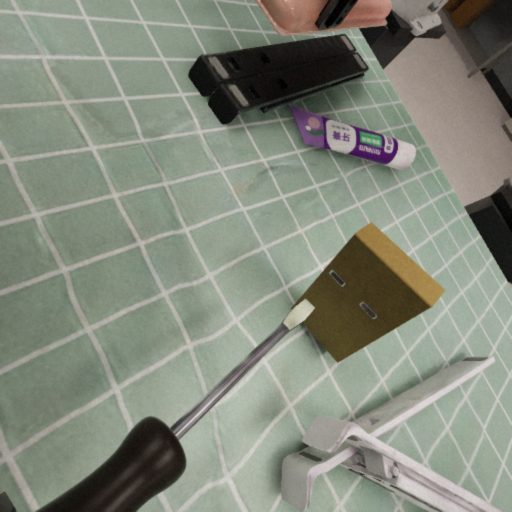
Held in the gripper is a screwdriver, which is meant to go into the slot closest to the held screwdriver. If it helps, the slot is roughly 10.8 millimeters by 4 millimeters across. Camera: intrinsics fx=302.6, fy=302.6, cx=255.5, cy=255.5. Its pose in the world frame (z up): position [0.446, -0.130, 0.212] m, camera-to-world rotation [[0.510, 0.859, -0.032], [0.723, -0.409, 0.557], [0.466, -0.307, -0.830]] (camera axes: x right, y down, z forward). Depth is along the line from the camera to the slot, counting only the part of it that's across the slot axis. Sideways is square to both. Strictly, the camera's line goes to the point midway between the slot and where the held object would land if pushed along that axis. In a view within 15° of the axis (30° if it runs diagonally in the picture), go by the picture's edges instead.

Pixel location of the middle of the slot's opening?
[337, 278]
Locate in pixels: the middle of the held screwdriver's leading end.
[310, 303]
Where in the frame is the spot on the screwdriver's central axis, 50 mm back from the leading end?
[255, 355]
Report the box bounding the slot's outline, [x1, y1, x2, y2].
[330, 270, 344, 285]
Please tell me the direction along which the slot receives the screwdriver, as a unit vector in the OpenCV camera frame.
[0.72, -0.41, 0.56]
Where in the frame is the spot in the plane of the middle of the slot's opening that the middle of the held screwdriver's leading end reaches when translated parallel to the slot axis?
[341, 278]
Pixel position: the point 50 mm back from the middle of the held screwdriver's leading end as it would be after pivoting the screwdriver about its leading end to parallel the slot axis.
[247, 353]
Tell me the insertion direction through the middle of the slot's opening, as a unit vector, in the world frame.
[0.00, 1.00, 0.00]
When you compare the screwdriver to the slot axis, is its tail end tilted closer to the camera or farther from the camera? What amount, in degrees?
closer, 6°
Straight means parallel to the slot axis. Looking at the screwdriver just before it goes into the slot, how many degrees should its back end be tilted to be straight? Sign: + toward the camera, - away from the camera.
-6°
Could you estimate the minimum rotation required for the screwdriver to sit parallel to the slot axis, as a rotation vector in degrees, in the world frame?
[7, 0, -2]
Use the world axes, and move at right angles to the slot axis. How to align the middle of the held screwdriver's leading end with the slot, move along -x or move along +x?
-x
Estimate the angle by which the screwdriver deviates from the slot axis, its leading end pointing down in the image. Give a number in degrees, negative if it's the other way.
-4
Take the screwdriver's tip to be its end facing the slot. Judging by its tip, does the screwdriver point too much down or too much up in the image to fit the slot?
up
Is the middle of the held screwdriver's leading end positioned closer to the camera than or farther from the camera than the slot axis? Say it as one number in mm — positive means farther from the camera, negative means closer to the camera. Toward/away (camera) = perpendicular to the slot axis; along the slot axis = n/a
-3
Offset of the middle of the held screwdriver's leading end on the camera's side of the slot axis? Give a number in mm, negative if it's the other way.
3
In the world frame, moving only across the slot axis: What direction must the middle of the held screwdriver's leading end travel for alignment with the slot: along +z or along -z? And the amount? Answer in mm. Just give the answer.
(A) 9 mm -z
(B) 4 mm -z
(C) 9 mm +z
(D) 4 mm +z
B
